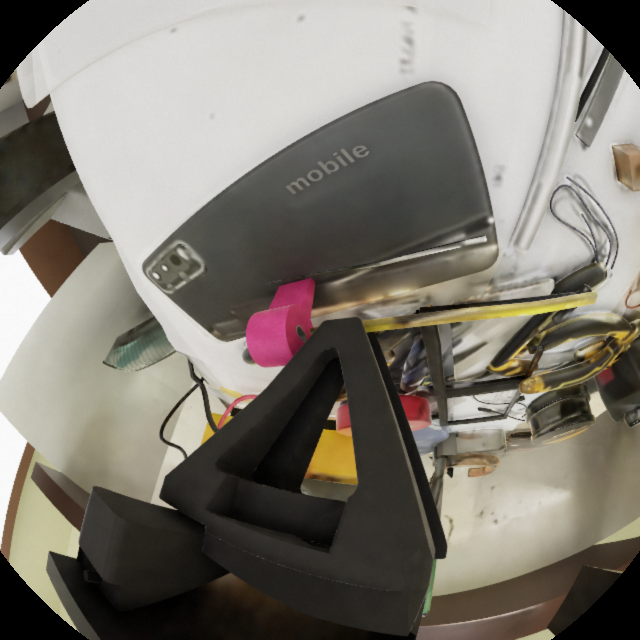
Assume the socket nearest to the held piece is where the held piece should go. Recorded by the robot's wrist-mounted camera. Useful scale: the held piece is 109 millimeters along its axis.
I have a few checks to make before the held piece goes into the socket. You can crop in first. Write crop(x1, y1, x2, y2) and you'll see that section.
crop(280, 290, 400, 410)
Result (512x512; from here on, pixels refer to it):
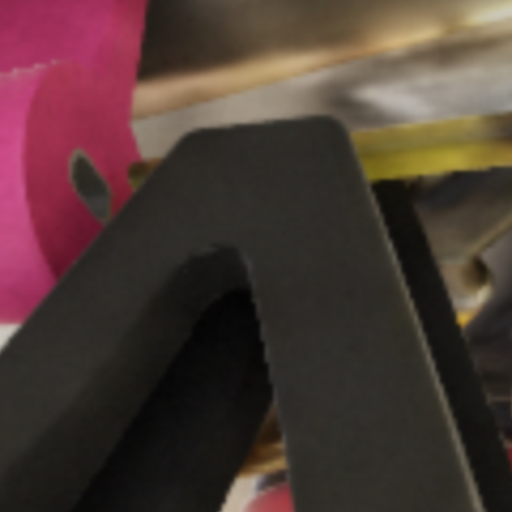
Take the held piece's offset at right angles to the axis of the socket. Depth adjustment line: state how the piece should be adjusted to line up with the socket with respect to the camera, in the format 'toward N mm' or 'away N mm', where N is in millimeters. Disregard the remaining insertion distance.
toward 6 mm
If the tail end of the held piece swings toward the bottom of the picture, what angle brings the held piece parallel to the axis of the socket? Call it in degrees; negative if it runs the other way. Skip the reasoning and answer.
-2
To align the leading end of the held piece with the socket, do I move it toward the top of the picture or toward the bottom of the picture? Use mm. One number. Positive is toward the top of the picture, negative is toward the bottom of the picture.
0
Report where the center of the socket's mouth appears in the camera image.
[91, 186]
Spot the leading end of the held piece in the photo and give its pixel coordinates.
[136, 184]
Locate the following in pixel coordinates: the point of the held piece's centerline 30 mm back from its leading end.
[467, 147]
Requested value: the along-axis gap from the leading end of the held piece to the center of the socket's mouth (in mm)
1 mm
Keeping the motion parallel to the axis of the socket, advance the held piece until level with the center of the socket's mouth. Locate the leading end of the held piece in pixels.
[122, 186]
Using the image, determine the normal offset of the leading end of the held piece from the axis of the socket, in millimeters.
6 mm
